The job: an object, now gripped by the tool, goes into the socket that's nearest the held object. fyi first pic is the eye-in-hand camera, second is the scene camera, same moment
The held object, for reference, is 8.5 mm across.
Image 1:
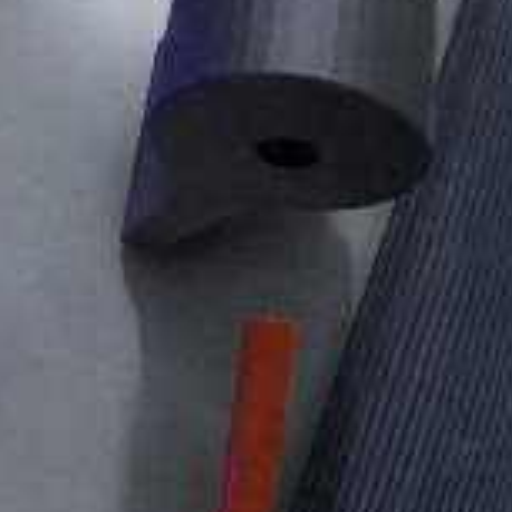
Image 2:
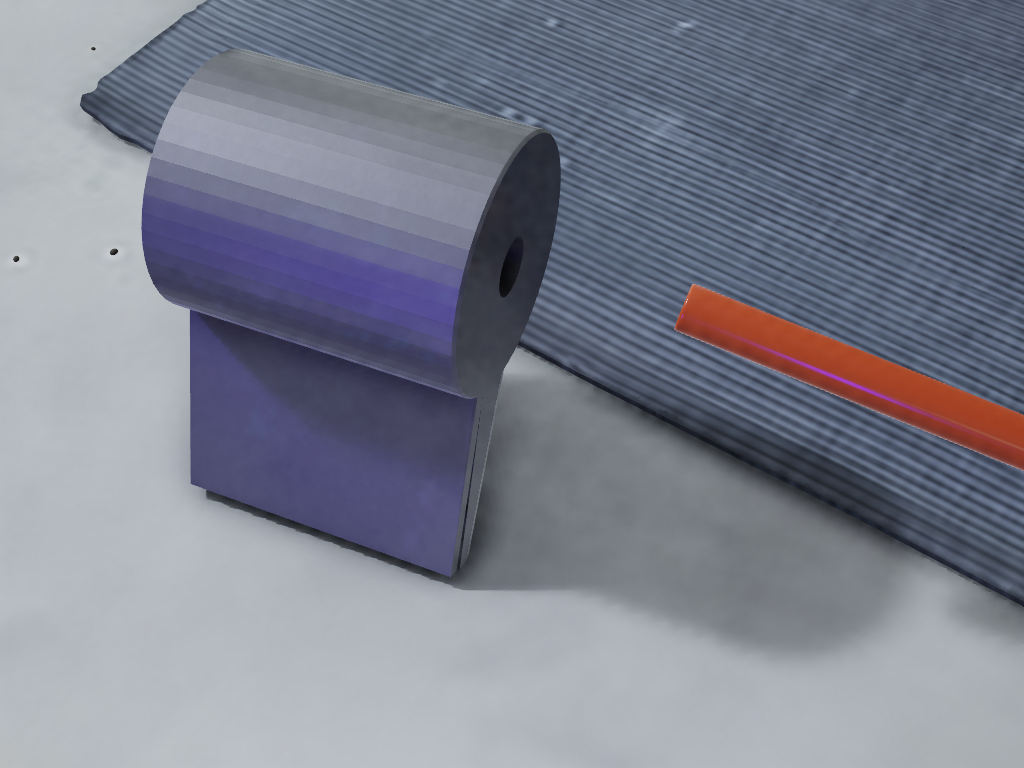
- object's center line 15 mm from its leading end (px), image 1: [257, 414]
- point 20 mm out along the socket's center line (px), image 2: [618, 298]
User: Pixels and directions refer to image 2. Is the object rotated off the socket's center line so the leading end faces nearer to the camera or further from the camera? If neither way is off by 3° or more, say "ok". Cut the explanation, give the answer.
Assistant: nearer
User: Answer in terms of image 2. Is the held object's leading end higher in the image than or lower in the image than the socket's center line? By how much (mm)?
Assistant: 1.8 mm higher
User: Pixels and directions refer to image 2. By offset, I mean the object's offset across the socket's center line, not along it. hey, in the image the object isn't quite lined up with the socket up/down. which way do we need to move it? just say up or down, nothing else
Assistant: down
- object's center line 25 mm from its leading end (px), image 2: [822, 362]
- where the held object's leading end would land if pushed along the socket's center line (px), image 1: [291, 147]
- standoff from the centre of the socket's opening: 31.4 mm
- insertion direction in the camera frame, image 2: [-0.92, -0.29, 0.24]
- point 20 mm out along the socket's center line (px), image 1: [275, 258]
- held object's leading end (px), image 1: [270, 320]
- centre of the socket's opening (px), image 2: [511, 267]
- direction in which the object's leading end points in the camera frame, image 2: [-0.92, -0.38, 0.12]
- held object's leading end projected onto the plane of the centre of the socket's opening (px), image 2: [511, 256]
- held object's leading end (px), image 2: [683, 306]
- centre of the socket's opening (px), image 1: [287, 153]
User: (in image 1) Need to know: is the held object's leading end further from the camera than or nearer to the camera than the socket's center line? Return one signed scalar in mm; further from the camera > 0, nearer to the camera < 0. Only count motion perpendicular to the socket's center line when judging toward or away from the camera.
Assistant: -2.5
